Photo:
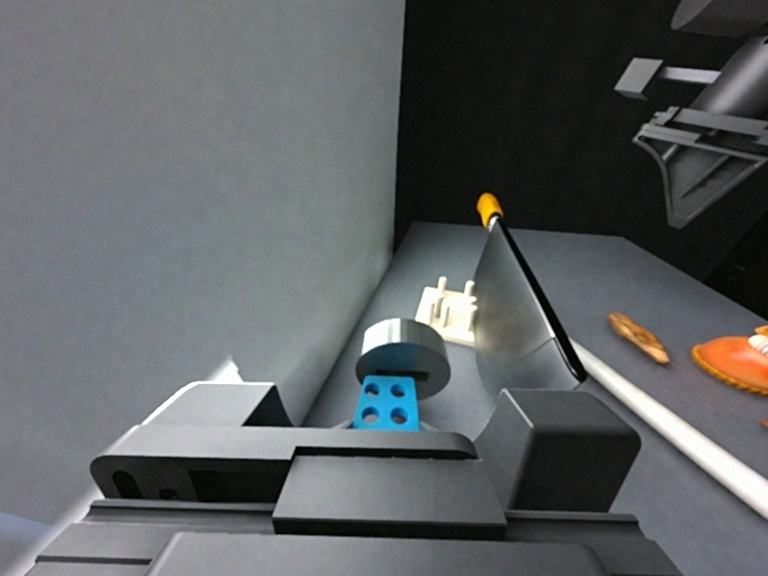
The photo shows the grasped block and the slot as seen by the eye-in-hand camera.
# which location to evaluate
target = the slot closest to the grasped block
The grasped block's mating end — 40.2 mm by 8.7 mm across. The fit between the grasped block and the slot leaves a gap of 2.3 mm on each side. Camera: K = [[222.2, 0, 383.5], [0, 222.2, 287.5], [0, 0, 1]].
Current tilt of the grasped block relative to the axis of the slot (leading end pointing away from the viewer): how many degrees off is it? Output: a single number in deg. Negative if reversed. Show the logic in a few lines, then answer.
Leading end at x=389, y=379
30 mm back along its center line: x=387, y=414
If it were straight, that would be at x=387, y=418
The difference has a component of 3.2 px toward the viewer
At about 0.75 px/mm, that's 3.2 / 0.75 = 4.3 mm
Its back end leans asin(4.3 / 30) = 8° that way, so its leading end points away from the viewer
Final answer: 8

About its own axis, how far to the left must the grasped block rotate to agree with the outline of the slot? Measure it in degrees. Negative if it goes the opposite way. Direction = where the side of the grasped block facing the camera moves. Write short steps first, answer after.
Across its leading end, its midline runs from x=366, y=379 to x=412, y=380
Matched to the slot, that would run from x=366, y=378 to x=412, y=380
So it's rolled about 1° to the left
Final answer: -1
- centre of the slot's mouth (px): x=402, y=375
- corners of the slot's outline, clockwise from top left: x=374, y=369, x=430, y=371, x=429, y=381, x=375, y=379
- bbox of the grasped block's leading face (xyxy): [365, 375, 412, 384]
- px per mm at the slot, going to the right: 1.2
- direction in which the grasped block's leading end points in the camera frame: [0.06, -0.42, 0.90]
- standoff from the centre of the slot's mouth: 4.4 mm
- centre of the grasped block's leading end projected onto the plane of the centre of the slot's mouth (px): x=389, y=374
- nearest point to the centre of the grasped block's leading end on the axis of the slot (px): x=402, y=380
